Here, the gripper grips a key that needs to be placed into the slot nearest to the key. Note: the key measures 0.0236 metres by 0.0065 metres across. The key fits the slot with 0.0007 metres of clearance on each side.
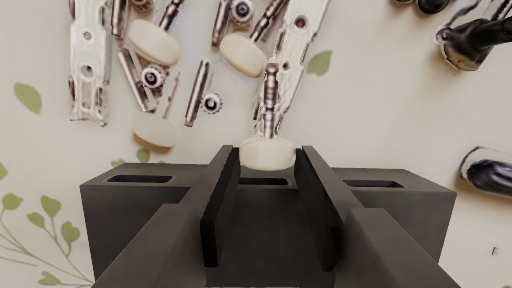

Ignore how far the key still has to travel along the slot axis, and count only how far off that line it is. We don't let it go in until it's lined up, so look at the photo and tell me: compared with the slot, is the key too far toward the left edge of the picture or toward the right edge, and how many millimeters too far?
Toward the right edge, 3 mm

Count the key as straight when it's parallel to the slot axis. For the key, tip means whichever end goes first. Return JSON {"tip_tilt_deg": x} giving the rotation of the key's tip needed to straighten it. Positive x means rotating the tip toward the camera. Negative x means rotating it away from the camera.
{"tip_tilt_deg": 6.5}
